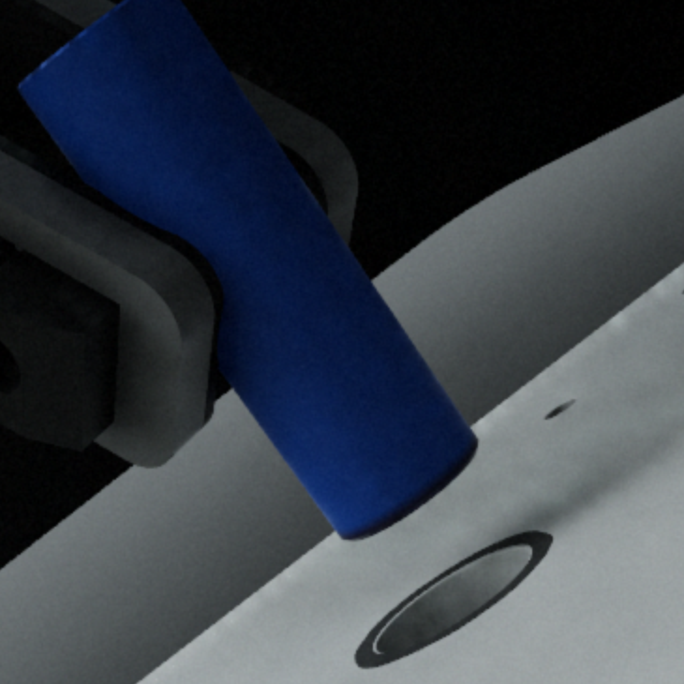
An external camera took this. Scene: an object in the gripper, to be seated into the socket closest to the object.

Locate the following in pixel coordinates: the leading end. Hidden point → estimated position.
(411, 492)
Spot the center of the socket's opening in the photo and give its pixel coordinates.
(451, 598)
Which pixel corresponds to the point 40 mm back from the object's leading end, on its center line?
(153, 123)
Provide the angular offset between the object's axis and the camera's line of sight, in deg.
78°
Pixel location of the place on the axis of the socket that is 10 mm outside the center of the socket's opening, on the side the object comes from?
(394, 508)
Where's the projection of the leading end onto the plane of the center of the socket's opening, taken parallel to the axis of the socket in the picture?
(461, 570)
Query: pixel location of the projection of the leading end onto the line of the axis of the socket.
(400, 517)
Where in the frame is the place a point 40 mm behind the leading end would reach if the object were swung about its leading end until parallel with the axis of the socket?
(171, 110)
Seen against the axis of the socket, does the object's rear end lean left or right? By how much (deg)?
left, 3°
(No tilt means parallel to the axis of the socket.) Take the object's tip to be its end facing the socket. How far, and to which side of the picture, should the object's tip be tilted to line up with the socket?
3° to the left
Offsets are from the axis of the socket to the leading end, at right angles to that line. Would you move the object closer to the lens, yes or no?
Yes
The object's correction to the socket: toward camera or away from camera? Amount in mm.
Toward camera, 7.2 mm.
